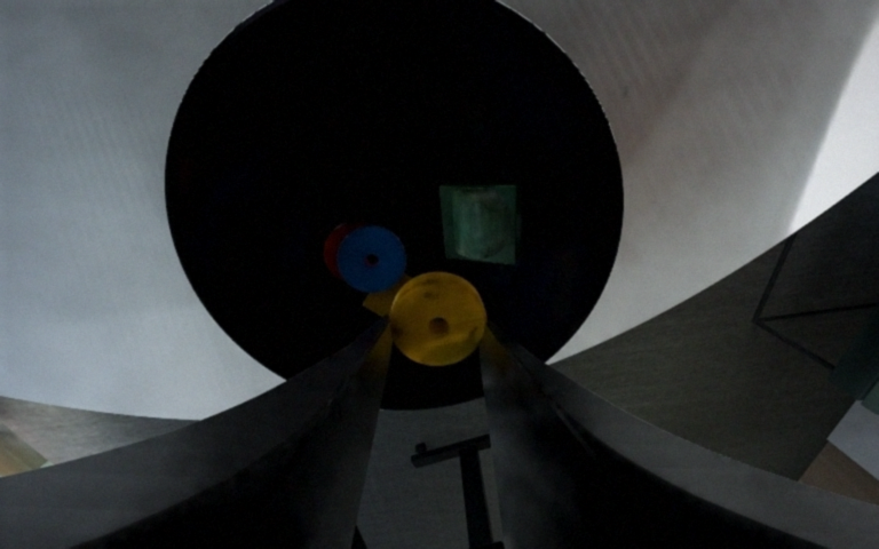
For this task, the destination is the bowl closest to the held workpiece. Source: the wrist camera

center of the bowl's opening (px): [405, 263]
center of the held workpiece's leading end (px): [437, 313]
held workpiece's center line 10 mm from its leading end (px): [438, 326]
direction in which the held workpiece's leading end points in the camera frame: [-0.04, -0.36, 0.93]
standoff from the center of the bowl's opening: 9.0 mm
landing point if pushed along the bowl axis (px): [436, 301]

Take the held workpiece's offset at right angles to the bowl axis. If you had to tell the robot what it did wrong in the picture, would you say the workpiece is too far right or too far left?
I'd say it's too far right.

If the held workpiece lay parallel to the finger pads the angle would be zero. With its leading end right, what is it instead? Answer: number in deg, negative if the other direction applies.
-1.6

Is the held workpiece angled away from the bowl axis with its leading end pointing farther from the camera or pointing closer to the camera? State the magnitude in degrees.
farther, 6.4°

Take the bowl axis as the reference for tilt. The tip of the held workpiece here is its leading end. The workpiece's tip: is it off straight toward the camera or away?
Away, by 6.4°.

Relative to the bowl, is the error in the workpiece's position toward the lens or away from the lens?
Away from the lens

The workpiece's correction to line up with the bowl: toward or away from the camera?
Toward
